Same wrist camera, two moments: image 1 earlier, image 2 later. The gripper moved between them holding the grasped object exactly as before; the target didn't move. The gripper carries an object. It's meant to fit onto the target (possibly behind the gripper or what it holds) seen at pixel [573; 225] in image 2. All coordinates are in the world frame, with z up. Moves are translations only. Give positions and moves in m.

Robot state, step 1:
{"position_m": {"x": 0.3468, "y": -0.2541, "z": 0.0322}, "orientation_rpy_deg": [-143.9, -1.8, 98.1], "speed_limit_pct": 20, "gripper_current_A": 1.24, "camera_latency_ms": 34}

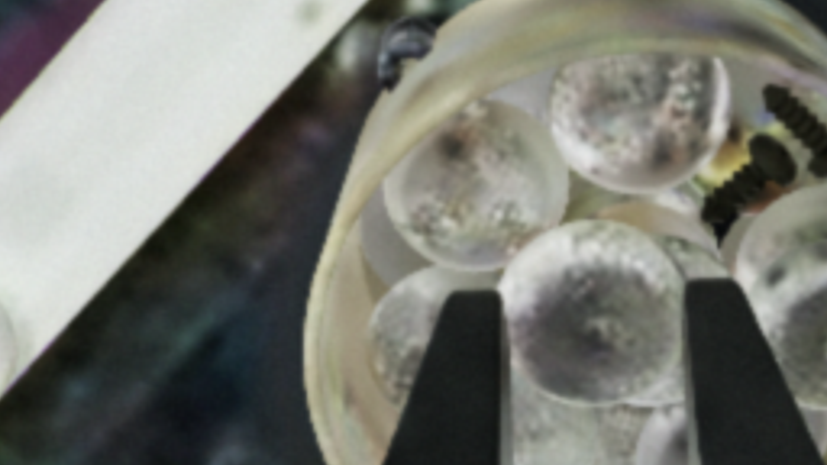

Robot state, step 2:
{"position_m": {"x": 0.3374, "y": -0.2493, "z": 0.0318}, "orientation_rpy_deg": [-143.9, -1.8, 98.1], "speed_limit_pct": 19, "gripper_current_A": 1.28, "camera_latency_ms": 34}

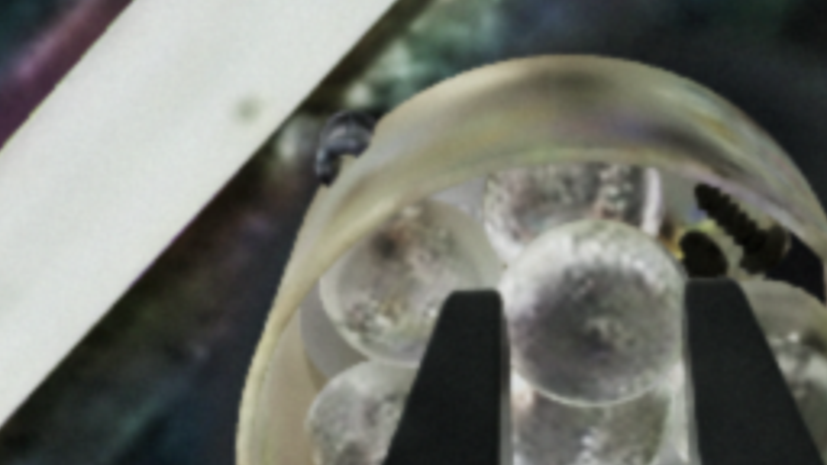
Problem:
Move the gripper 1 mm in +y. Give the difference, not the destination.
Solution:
{"x": 0.0000, "y": 0.0010, "z": 0.0000}
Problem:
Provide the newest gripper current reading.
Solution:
1.28 A
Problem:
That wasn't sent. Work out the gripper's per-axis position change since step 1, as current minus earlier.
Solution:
{"x": -0.0094, "y": 0.0048, "z": -0.0004}
